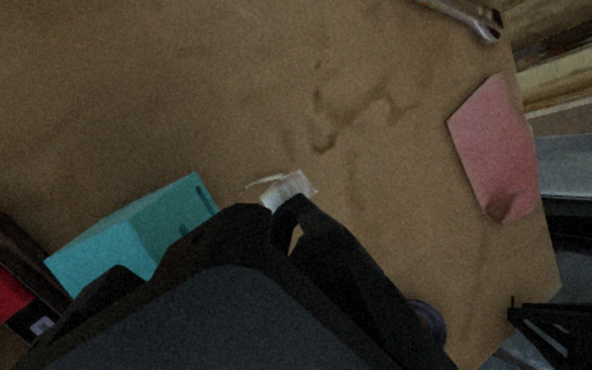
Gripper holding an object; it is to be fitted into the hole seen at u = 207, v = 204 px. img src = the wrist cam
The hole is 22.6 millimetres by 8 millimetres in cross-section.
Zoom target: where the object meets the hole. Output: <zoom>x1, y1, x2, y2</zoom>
<zoom>120, 120, 330, 330</zoom>
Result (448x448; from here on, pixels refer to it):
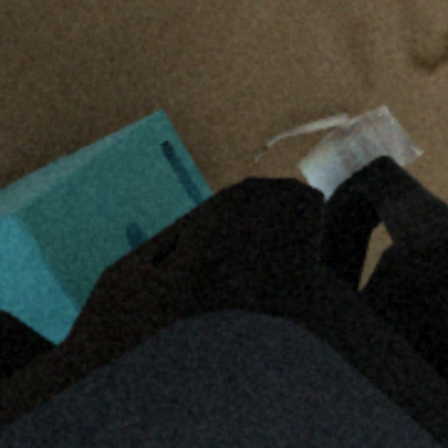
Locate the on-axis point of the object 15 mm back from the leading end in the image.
(365, 154)
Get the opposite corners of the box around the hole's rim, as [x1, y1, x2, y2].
[159, 138, 211, 222]
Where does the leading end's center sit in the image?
(312, 187)
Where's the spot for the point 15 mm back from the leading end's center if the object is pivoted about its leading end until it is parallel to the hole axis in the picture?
(368, 160)
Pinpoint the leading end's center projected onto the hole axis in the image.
(290, 128)
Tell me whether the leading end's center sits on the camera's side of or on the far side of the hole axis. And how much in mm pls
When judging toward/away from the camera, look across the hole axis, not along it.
9 mm to the camera's side
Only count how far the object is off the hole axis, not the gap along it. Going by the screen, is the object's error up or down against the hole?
The error is down on the screen.
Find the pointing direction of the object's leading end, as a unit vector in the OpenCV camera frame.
[-0.85, 0.52, 0.01]
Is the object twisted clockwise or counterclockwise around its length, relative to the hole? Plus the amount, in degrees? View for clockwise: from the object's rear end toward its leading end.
3 degrees counterclockwise
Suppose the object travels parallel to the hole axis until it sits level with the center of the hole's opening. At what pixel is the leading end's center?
(201, 240)
